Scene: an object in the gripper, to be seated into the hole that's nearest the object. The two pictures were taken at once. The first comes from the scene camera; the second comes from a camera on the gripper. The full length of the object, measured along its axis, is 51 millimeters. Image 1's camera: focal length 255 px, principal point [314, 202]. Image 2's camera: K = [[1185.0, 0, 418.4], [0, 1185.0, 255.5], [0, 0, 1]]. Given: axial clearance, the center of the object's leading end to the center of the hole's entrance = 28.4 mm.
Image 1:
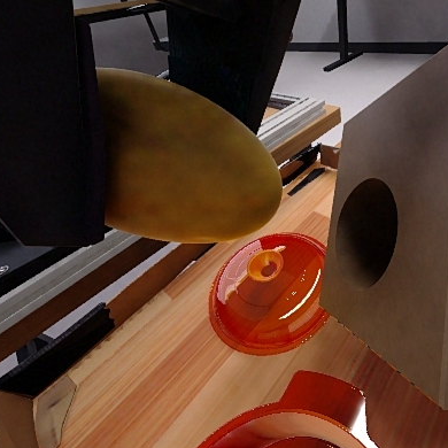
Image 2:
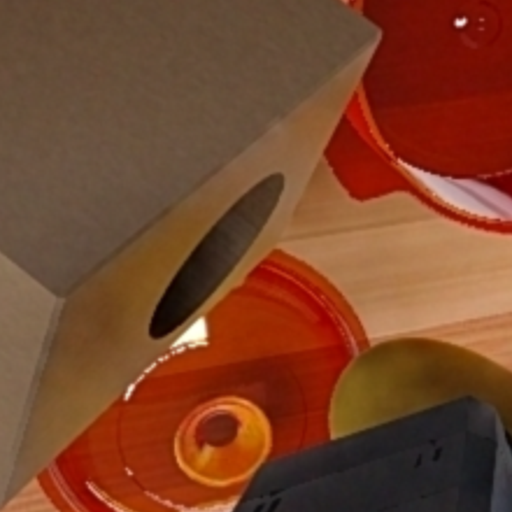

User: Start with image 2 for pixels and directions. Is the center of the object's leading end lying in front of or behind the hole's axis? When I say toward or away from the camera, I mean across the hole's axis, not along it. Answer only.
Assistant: in front

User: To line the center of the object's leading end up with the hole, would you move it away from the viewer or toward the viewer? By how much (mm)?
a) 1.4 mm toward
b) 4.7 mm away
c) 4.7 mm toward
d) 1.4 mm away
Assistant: b

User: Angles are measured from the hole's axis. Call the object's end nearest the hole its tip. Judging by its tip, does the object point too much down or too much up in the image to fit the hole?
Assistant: up

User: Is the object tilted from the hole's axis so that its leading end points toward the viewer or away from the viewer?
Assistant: away
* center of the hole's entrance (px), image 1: [360, 231]
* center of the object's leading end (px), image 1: [277, 205]
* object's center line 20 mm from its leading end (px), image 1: [200, 176]
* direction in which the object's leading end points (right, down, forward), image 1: [0.85, 0.35, 0.40]
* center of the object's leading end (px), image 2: [351, 364]
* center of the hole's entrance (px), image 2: [217, 257]
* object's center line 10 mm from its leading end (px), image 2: [397, 406]
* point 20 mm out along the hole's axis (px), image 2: [313, 332]
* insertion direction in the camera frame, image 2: [-0.79, -0.61, 0.07]
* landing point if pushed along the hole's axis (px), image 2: [211, 255]
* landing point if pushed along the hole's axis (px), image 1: [368, 221]

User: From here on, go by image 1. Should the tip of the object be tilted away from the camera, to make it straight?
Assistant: No

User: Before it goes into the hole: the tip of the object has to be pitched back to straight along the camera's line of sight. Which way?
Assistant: Toward the lens
